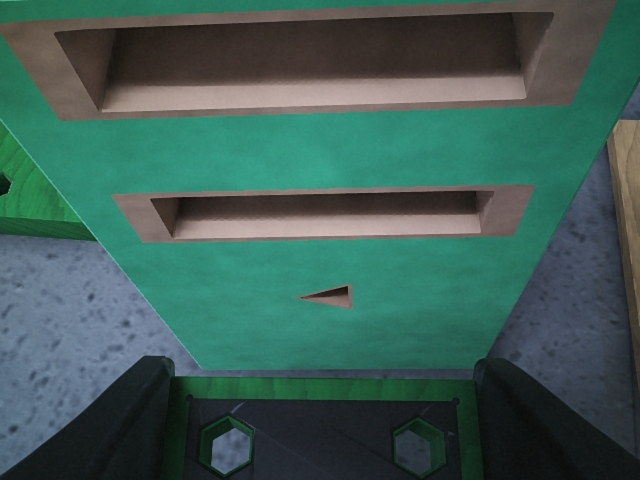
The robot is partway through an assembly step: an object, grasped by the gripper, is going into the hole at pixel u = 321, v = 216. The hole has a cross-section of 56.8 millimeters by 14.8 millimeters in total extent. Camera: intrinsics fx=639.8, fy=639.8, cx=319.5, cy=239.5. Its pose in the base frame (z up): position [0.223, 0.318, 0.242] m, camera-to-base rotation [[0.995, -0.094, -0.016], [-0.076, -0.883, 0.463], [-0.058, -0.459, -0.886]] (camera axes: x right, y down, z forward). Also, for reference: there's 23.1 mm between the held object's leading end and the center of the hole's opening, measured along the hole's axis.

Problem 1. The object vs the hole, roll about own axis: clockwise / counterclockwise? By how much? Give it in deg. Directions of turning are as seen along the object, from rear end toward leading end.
Clockwise, 5°
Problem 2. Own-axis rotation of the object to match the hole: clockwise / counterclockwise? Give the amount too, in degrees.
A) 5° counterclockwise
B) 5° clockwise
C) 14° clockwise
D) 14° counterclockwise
A
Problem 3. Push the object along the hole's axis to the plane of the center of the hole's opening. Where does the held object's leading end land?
(323,275)
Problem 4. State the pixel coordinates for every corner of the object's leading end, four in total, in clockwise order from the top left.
(169,375), (476,379), (459,393), (183,390)
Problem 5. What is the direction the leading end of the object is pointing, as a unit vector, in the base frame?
[0.09, 0.99, 0.05]
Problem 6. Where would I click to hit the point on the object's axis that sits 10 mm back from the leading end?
(322,439)
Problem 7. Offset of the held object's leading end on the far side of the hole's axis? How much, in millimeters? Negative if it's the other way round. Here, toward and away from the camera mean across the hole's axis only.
+25.3
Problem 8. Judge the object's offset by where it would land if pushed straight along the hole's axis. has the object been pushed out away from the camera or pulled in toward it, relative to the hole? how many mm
pushed out away from the camera, 25.3 mm
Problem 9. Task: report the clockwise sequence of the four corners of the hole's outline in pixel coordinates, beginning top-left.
(148,197), (495,189), (480,233), (172,238)
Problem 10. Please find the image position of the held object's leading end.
(322,385)
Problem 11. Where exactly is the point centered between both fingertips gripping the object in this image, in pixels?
(321,393)
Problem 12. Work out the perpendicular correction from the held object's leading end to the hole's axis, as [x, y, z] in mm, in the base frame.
[1.0, -0.1, 25.2]
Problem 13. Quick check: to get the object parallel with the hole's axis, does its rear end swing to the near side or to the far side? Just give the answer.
Near side
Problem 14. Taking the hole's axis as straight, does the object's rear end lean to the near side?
No
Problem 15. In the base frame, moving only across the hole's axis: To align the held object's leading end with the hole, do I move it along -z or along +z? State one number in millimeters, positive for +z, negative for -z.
+25.2
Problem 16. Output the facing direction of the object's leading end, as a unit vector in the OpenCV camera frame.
[0.01, -0.91, 0.41]
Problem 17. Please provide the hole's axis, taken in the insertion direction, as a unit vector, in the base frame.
[0.09, 1.00, 0.00]
